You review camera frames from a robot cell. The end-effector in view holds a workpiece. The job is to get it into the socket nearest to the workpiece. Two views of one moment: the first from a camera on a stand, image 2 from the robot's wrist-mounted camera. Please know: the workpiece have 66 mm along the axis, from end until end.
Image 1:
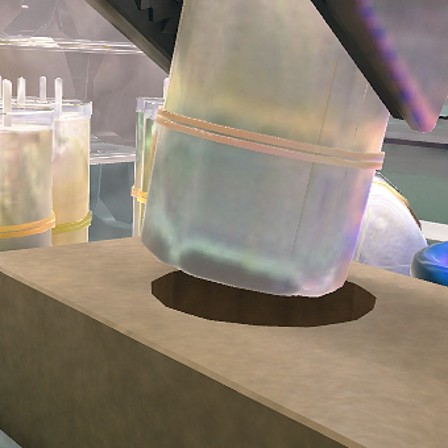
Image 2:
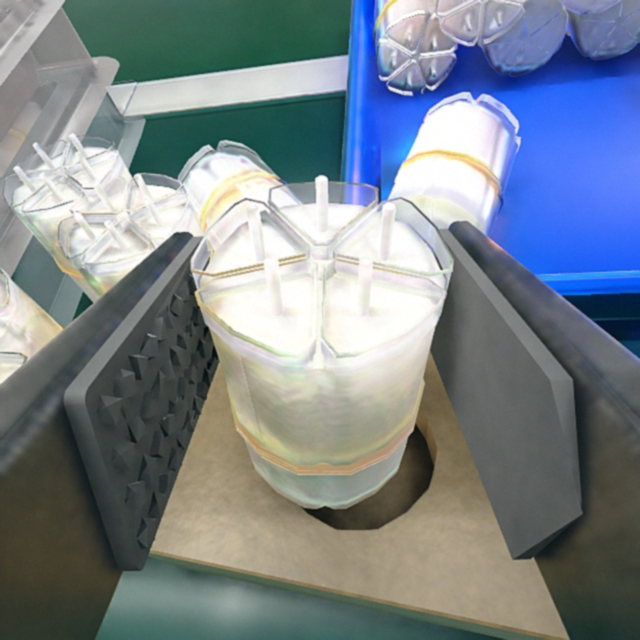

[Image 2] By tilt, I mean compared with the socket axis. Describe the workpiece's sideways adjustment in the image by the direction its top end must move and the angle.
Left, 8°
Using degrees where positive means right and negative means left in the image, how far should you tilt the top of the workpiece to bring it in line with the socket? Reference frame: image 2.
-8°
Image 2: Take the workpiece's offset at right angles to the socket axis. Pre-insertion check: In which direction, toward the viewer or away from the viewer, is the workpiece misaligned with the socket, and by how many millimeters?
Away from the viewer, 3.8 mm
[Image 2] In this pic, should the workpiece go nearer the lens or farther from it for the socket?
Nearer
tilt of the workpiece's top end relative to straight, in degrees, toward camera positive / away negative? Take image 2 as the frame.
-4°
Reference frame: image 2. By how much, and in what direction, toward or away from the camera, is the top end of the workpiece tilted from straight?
4° away from the camera
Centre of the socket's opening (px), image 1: (261, 292)
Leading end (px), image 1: (240, 264)
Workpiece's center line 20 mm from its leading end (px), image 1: (264, 157)
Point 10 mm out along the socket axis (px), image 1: (265, 236)
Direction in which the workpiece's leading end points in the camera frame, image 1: [-0.20, 0.96, 0.20]
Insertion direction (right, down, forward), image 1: [-0.04, 0.98, 0.21]
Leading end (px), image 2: (326, 433)
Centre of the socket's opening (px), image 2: (354, 445)
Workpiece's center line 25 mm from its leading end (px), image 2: (325, 377)
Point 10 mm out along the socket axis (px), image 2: (351, 430)
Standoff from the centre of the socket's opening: 0.0033 m
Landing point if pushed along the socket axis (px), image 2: (328, 438)
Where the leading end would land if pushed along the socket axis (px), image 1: (239, 282)
